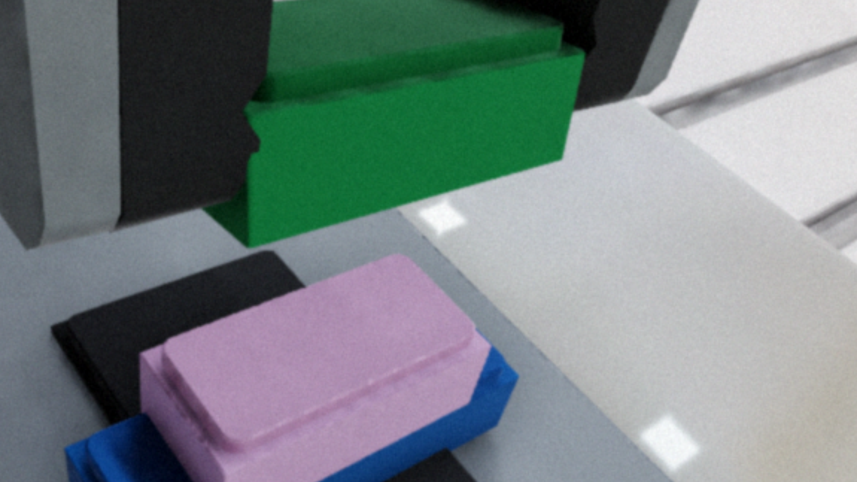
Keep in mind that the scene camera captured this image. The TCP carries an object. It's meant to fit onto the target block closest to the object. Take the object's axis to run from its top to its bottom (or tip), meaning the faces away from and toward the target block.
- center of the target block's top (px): (327, 335)
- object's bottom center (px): (365, 159)
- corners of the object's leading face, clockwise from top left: (144, 159), (447, 97), (563, 159), (248, 249)
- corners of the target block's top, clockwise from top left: (153, 340), (403, 247), (485, 331), (231, 449)
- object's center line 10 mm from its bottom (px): (375, 40)
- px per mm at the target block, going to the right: 10.2
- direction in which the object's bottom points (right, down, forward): [-0.10, 0.81, 0.58]
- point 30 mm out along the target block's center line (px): (382, 61)
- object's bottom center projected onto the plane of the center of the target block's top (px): (333, 319)
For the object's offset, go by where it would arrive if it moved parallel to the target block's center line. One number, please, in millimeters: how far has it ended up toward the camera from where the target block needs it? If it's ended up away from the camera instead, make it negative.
-2.4 mm
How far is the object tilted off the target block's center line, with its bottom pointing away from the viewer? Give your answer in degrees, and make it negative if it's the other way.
-10.5
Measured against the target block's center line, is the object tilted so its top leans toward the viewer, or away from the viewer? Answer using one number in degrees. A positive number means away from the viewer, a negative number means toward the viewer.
10.5
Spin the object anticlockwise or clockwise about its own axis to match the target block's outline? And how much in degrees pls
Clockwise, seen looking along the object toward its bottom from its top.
anticlockwise, 0.8 degrees
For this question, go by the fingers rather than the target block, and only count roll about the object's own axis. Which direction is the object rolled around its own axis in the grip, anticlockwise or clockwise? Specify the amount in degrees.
clockwise, 1.0 degrees
